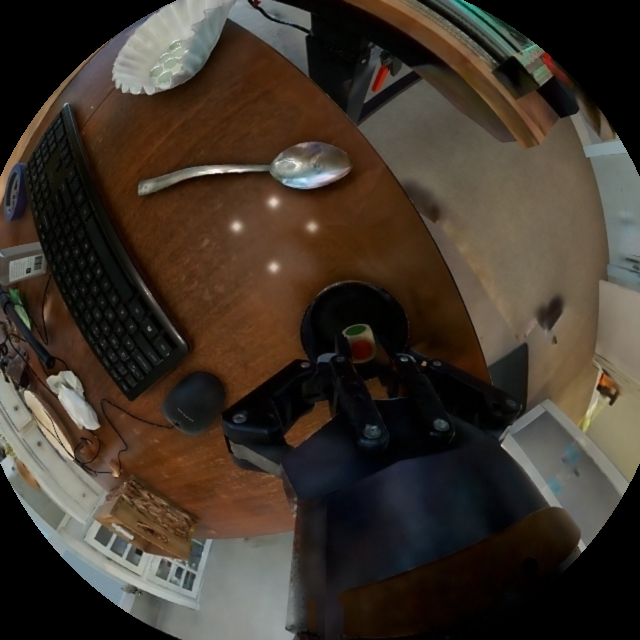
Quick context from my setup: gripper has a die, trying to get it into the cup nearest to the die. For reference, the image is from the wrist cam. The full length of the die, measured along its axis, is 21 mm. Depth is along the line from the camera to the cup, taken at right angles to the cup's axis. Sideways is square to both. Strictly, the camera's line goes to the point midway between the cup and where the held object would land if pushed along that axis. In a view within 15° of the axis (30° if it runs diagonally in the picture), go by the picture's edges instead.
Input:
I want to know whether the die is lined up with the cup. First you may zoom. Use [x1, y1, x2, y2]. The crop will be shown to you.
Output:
[260, 280, 460, 480]
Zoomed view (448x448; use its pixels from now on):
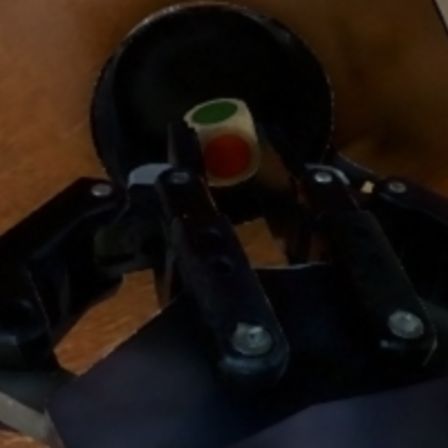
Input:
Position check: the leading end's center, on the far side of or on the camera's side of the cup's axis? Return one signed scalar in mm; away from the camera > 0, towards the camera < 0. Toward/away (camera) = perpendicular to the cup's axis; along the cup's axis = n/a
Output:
0.4
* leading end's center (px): (217, 127)
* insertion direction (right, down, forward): [0.00, -0.32, 0.95]
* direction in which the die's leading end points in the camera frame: [0.01, -0.34, 0.94]
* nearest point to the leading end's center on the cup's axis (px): (216, 126)
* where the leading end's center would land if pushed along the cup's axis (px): (216, 125)
